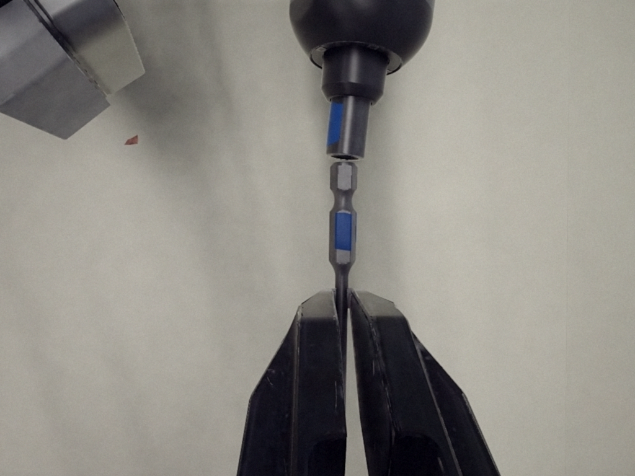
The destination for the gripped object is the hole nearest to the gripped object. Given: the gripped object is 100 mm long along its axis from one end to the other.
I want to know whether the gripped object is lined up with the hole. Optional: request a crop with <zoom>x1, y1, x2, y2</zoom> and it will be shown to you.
<zoom>280, 130, 410, 260</zoom>
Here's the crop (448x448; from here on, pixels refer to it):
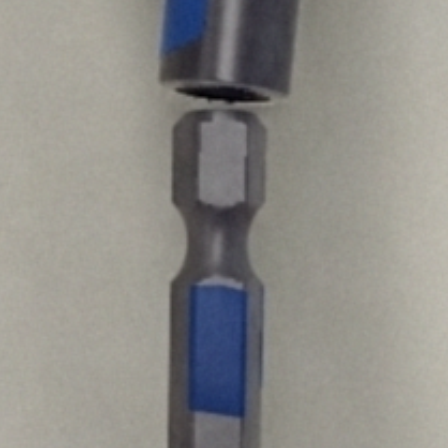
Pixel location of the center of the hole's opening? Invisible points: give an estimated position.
[222, 95]
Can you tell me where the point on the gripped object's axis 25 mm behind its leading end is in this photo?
[213, 445]
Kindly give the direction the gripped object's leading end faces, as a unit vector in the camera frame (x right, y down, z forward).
[0.01, -1.00, -0.07]
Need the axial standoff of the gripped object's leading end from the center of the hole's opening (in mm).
2 mm
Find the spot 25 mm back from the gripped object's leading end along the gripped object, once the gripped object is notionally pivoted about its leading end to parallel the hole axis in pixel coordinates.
[182, 443]
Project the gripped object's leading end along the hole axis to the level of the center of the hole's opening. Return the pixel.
[222, 91]
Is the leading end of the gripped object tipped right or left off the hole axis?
left
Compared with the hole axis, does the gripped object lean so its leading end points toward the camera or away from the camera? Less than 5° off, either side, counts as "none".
none
